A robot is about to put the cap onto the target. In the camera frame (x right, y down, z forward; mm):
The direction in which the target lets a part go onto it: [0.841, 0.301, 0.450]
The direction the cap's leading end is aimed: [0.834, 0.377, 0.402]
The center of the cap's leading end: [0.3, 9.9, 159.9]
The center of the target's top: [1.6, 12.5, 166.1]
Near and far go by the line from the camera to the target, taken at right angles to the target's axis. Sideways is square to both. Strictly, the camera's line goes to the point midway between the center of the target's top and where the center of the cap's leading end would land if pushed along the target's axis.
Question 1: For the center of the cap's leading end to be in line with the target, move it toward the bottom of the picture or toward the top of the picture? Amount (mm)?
1.6 mm down

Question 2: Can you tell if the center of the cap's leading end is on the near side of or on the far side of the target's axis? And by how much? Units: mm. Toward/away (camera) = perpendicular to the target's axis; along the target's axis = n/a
4.7 mm to the near side

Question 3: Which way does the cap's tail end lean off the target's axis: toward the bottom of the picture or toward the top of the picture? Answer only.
Up
